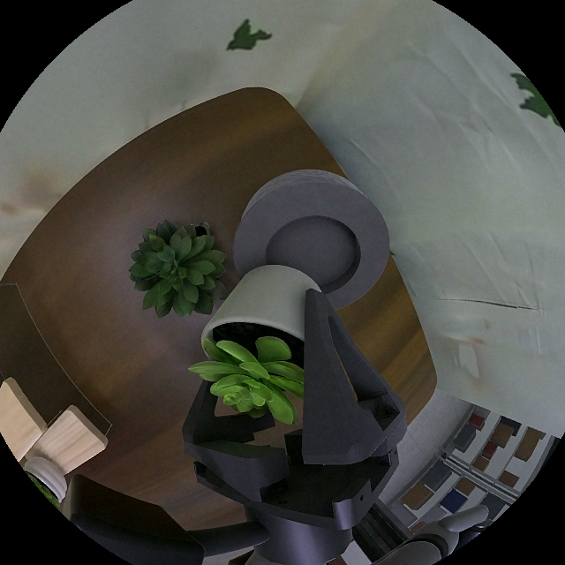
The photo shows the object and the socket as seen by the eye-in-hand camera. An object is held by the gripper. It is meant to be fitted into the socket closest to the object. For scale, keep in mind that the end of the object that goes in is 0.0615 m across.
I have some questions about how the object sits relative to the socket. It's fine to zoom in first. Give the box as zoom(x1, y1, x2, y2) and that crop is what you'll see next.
zoom(100, 150, 410, 460)
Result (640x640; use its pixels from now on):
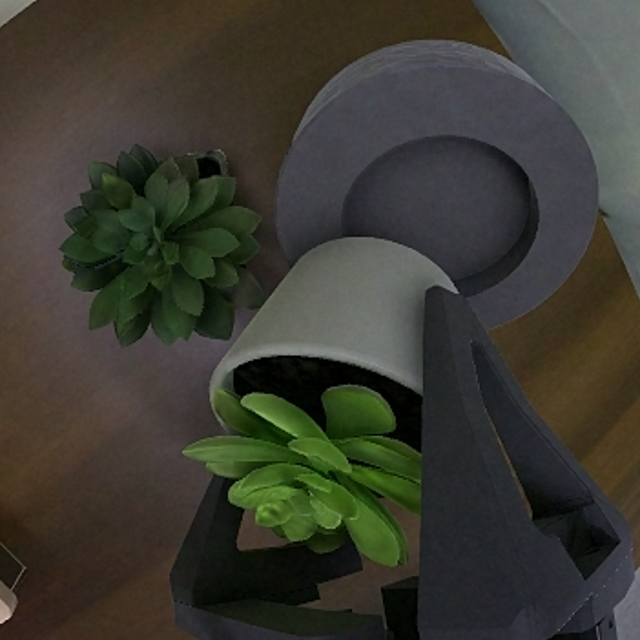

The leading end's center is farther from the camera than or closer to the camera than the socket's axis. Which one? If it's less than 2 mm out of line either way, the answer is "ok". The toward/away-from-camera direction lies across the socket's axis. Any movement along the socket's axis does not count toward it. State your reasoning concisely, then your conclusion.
Leading end at [373, 309], socket at [441, 229]
Gap along the axis ≈ 7.8 mm
Pushed straight in, it lands at [373, 293]
Its miss has a component of 60.5 px farther from the camera
Scale that way ≈ 2.4 px/mm
Offset = 60.5 / 2.4 = 25.2 mm
Final answer: Farther

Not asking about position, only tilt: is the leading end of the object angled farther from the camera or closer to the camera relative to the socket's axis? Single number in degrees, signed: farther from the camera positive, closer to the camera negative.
3

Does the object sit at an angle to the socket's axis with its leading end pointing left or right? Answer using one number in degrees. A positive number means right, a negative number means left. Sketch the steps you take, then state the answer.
Leading end at [373, 309]
50 mm back along its center line: [335, 437]
If it were straight, that would be at [370, 444]
The difference has a component of 34.0 px left
At about 3.85 px/mm, that's 34.0 / 3.85 = 8.8 mm
Its rear end leans asin(8.8 / 50) = 10° that way, so its leading end points right
Final answer: 10

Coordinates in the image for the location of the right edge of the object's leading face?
[462, 315]

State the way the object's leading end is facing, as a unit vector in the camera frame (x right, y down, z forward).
[0.19, -0.61, 0.77]
